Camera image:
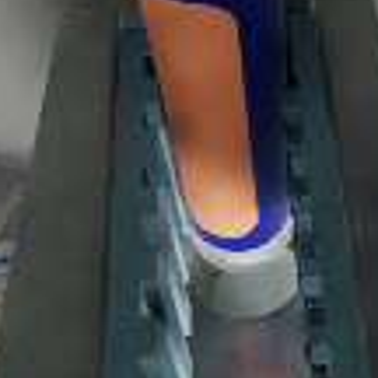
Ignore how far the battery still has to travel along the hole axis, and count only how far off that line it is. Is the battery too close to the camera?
No.

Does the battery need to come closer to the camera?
Yes.

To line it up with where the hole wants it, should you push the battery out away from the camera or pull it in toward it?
Pull in

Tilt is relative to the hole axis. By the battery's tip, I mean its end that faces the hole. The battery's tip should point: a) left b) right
b

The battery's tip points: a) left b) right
a
